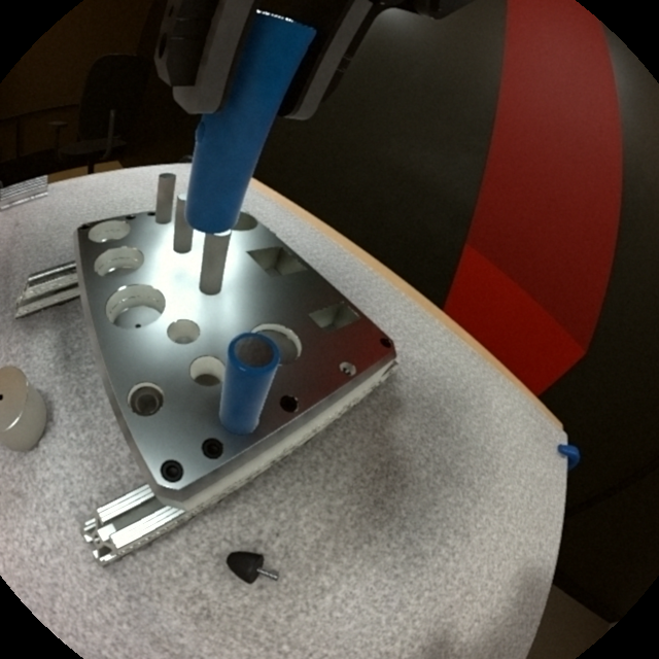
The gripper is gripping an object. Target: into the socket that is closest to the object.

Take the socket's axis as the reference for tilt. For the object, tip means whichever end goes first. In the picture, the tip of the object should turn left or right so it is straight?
right
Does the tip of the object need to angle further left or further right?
Further right
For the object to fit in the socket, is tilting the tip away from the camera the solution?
No
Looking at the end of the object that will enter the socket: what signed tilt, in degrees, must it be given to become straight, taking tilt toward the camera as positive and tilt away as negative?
15°
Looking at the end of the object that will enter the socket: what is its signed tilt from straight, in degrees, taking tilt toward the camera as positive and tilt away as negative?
-15°
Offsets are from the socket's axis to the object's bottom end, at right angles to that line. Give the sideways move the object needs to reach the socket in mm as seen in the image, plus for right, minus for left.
+5 mm
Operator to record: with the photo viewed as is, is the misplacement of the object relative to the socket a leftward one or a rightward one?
Leftward
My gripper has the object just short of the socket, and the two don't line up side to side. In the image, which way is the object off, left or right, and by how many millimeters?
Left, 5 mm
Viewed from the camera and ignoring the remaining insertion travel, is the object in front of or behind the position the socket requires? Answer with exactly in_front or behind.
behind
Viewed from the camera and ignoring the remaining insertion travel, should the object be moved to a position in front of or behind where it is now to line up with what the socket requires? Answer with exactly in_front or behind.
in_front
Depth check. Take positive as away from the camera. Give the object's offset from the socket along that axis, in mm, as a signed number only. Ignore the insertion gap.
+3
